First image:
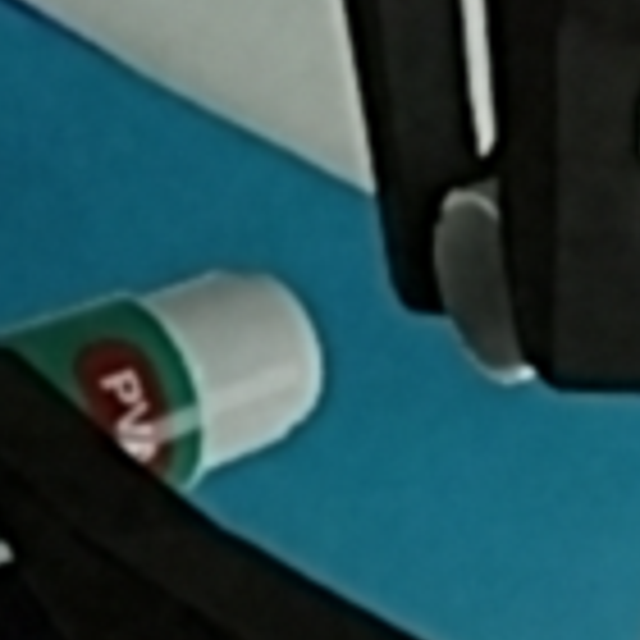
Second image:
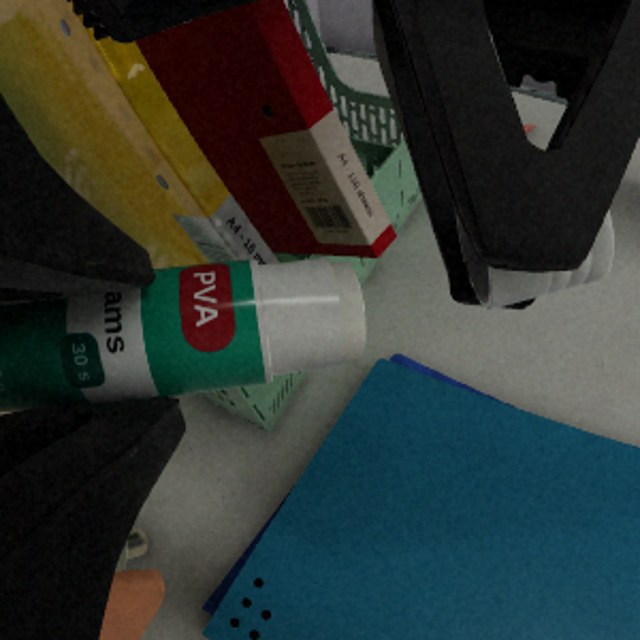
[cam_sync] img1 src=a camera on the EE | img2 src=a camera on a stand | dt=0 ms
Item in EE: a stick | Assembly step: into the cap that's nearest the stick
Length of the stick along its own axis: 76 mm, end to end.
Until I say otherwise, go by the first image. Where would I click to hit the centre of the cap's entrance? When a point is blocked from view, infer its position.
(482, 285)

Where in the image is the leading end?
(271, 346)

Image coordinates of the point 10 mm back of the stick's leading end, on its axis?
(191, 376)

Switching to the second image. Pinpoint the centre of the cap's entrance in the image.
(472, 248)

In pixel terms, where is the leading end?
(355, 308)

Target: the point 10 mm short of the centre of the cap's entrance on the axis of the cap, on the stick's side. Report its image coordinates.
(409, 263)

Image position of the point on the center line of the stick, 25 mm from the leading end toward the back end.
(202, 328)

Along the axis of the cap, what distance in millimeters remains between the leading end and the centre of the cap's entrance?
20.1 mm

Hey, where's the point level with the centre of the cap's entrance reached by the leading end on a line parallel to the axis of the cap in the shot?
(472, 280)

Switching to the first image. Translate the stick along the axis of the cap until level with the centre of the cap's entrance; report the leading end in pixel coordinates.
(450, 297)

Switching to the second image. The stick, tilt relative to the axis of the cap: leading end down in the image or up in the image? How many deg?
6 degrees down

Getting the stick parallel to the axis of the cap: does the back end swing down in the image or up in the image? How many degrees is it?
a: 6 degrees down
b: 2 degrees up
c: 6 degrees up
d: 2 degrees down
a

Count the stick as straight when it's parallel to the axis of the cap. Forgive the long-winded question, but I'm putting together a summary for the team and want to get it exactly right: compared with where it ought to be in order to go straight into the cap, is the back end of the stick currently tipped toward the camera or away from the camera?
Toward

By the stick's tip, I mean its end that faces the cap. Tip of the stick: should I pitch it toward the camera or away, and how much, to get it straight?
Toward, 15°

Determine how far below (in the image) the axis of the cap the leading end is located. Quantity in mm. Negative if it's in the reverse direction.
5.0

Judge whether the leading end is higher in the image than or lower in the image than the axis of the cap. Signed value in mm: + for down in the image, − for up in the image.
5.0

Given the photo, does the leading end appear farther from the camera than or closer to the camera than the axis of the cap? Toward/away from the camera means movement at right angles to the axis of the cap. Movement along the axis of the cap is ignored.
Farther
